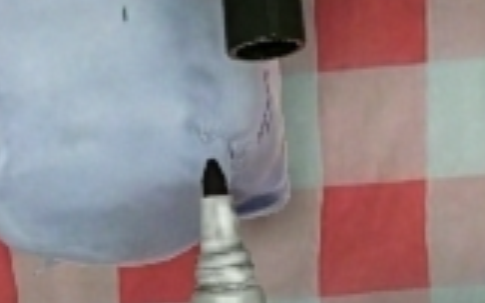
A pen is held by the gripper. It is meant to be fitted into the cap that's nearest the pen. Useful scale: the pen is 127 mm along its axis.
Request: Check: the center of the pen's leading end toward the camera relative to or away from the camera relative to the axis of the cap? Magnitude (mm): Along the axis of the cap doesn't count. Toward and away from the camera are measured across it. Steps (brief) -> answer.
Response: Leading end at [211, 158], cap at [266, 50]
Gap along the axis ≈ 20.0 mm
Pushed straight in, it lands at [199, 54]
Its miss has a component of 3.7 px toward the camera
Scale that way ≈ 1.37 px/mm
Offset = 3.7 / 1.37 = 2.7 mm
Answer: toward, 2.7 mm

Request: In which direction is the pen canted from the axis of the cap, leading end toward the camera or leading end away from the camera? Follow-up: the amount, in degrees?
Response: toward, 2 degrees
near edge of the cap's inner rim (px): [266, 41]
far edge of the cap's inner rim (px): [266, 58]
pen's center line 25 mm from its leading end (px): [226, 282]
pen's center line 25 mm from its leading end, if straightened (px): [225, 282]
